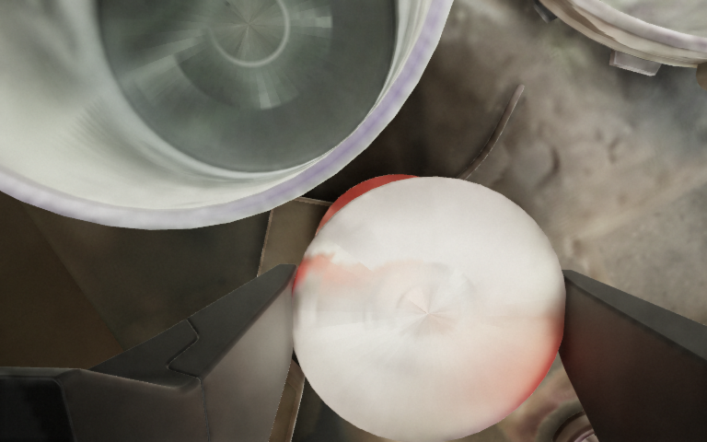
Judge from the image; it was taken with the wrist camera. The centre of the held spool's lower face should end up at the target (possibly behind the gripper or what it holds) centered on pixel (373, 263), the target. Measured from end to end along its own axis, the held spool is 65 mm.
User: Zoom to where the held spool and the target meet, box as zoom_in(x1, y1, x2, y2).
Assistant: zoom_in(120, 22, 540, 442)
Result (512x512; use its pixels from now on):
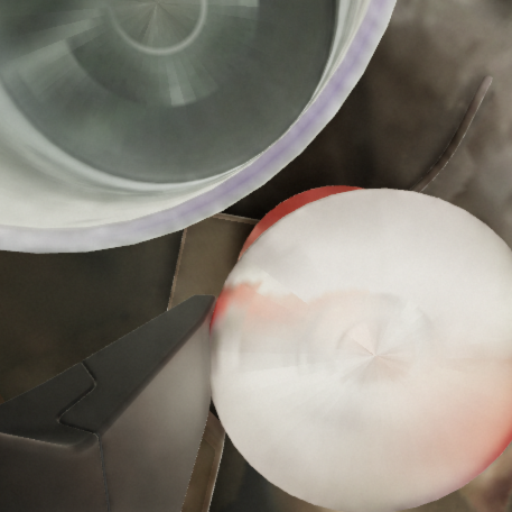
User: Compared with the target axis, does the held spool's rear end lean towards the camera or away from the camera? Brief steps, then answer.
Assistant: Leading end at [335, 286]
50 mm back along its center line: [358, 333]
If it were straight, that would be at [364, 352]
The difference has a component of 19.4 px towards the camera
At about 4.96 px/mm, that's 19.4 / 4.96 = 3.9 mm
Its rear end leans asin(3.9 / 50) = 4° that way, so its leading end points away from the camera
Answer: Towards
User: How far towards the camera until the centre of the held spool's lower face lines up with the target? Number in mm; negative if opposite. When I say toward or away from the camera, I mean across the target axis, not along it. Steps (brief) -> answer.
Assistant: Leading end at [335, 286], target at [308, 294]
Gap along the axis ≈ 5.4 mm
Pushed straight on, it lands at [333, 282]
Its miss has a component of 3.3 px towards the camera
Scale that way ≈ 3.42 px/mm
Offset = 3.3 / 3.42 = 1.0 mm
Answer: -1.0
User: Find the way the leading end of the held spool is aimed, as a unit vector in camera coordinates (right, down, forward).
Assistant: [0.00, -0.10, 0.99]
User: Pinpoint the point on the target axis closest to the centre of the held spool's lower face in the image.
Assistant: [309, 299]
